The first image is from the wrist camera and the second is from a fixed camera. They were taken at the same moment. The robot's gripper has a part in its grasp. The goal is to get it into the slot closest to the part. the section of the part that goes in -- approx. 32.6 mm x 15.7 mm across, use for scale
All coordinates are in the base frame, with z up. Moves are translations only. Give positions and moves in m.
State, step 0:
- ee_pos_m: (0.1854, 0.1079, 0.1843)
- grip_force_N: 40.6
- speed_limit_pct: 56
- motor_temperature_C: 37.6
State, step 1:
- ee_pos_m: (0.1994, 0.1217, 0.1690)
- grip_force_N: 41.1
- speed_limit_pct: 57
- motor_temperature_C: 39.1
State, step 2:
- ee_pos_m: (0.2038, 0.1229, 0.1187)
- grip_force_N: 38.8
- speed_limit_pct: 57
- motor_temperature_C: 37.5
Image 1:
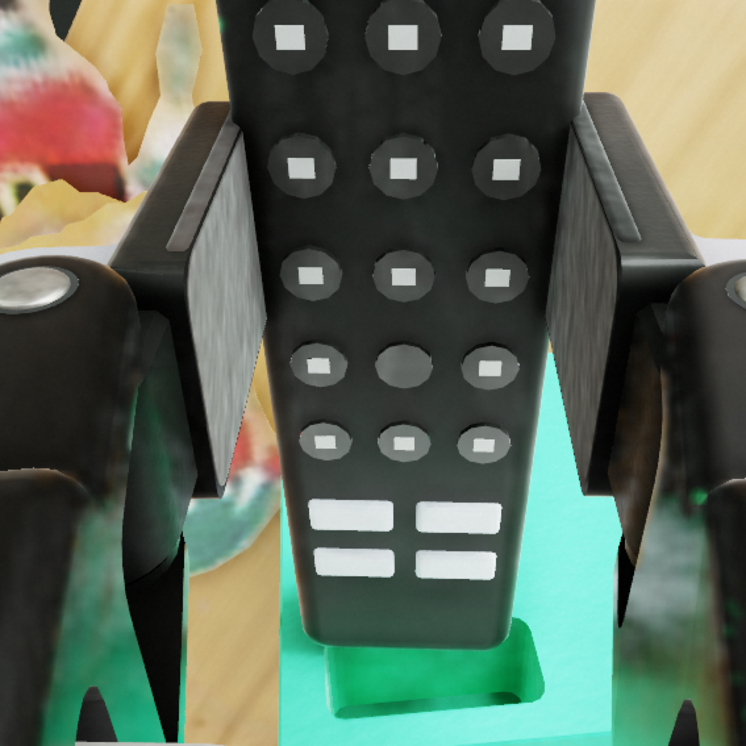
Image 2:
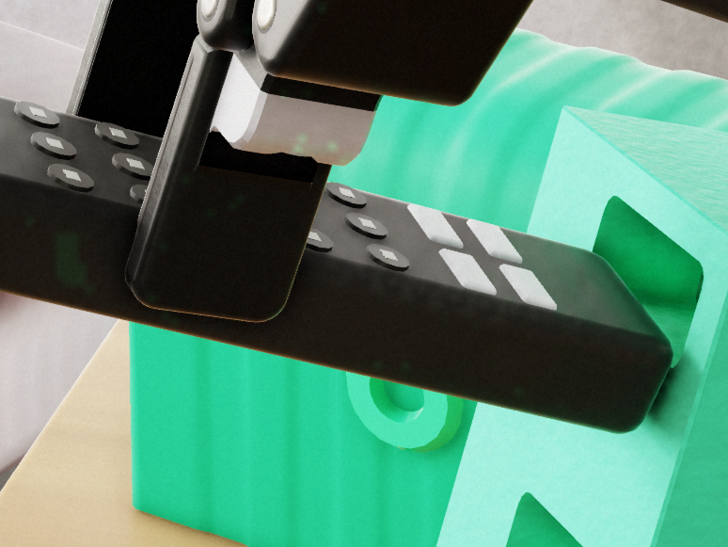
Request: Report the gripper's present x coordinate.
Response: 0.2038
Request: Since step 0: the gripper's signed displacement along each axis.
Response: (0.0184, 0.0150, -0.0656)
